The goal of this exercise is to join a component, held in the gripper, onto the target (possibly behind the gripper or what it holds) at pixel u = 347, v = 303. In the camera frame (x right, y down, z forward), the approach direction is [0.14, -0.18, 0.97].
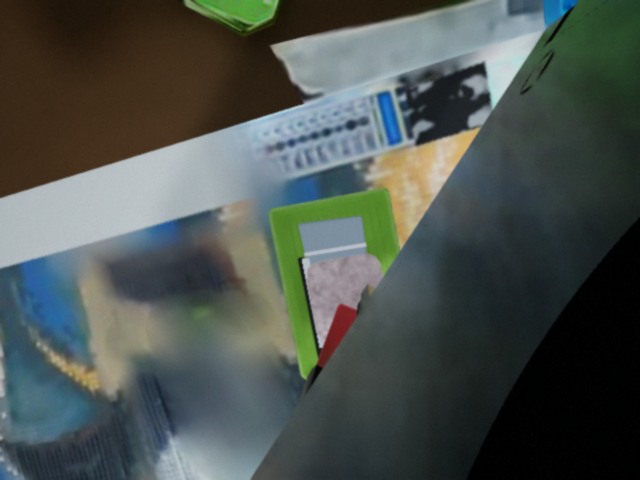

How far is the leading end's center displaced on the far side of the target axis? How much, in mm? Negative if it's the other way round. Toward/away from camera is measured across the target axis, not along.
1.9
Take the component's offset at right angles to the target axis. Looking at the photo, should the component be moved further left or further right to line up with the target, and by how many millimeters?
Further left, 7.7 mm
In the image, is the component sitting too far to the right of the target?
Yes
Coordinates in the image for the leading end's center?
(362, 347)
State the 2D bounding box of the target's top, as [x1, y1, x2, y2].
[305, 258, 390, 346]
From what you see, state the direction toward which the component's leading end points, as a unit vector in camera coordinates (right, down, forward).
[0.14, -0.15, 0.98]
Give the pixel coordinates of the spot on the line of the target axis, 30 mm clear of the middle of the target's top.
(340, 331)
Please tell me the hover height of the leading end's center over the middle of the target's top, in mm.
34.8
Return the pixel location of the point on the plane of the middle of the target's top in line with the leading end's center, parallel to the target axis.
(366, 311)
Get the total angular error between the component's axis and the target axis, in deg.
1
